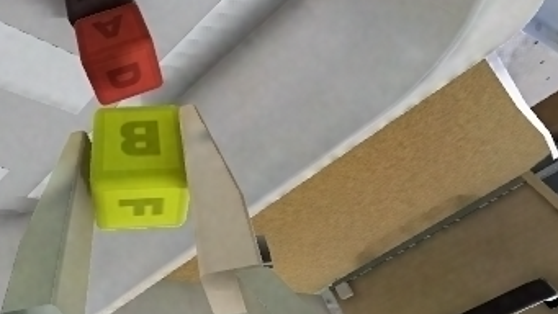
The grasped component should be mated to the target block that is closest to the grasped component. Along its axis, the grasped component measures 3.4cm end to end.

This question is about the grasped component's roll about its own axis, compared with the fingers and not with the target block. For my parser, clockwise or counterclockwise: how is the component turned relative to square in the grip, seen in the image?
clockwise

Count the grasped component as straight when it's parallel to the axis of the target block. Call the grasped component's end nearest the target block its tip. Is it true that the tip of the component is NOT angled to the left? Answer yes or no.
yes

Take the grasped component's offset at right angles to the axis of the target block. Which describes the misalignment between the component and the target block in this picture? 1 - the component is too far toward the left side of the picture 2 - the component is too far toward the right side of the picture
1

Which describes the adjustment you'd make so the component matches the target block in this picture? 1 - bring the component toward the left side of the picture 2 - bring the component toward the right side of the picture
2

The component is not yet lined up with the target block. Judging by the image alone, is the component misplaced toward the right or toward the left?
Toward the left

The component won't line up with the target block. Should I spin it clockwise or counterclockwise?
Spin it 13.1° counterclockwise.

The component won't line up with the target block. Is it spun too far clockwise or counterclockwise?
It's spun 13.1° too far clockwise.
